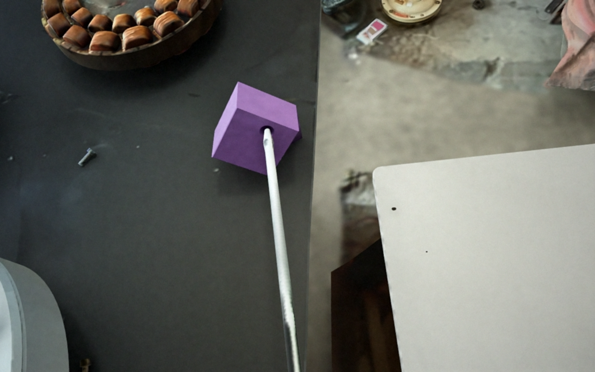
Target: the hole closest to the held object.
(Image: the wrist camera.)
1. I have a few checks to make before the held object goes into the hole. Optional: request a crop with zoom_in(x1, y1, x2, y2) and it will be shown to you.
zoom_in(210, 90, 310, 190)
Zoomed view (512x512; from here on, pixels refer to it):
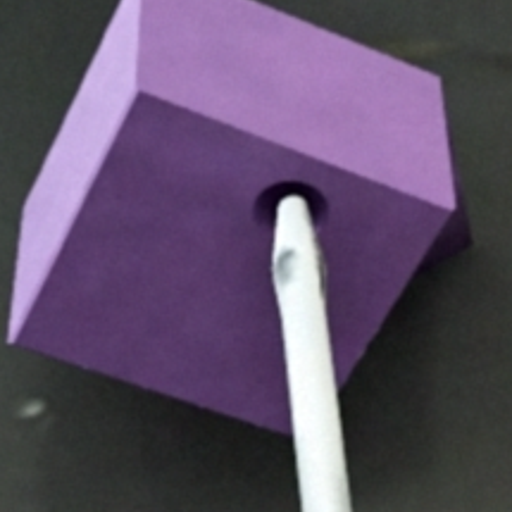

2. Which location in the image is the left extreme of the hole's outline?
[252, 212]

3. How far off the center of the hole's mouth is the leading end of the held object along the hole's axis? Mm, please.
4.1 mm

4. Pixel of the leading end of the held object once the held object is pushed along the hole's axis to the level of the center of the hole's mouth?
[292, 186]

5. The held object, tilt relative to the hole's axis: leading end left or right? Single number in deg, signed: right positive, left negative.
-3

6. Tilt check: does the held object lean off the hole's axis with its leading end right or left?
left

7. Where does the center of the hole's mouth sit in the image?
[290, 211]

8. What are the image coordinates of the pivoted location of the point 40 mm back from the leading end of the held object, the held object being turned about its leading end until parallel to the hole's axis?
[301, 454]

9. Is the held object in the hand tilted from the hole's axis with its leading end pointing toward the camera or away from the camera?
away

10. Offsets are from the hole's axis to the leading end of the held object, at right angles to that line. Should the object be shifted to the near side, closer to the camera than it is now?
No

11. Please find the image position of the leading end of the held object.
[293, 208]

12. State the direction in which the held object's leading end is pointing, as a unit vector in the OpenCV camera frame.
[-0.12, -0.67, 0.73]

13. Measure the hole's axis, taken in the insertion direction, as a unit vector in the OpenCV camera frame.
[-0.07, -0.70, 0.71]

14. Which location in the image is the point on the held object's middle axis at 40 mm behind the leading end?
[320, 443]

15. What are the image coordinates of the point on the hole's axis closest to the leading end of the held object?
[291, 233]
